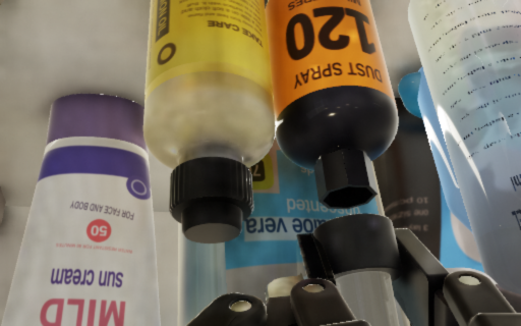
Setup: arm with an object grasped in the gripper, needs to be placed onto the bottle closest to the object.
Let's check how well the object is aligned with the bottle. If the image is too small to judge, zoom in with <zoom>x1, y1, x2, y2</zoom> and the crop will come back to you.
<zoom>240, 100, 460, 320</zoom>
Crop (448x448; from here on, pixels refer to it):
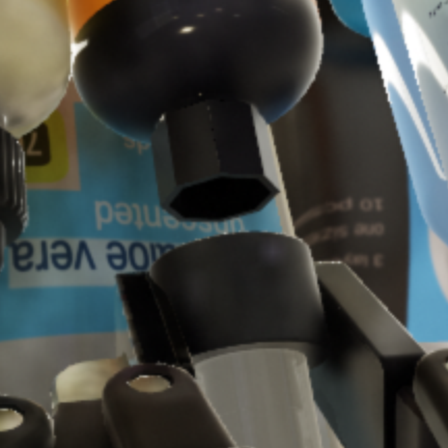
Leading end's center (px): (228,261)
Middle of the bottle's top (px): (219,199)
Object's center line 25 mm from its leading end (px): (256,417)
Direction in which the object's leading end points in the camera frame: [-0.08, -0.87, 0.49]
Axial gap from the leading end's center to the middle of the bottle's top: 14.2 mm
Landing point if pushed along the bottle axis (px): (214,183)
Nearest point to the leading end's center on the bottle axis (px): (233,275)
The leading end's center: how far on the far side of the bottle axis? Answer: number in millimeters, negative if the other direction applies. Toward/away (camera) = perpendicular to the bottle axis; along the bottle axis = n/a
-6.8
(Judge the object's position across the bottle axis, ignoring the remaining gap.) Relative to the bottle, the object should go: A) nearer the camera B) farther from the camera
B
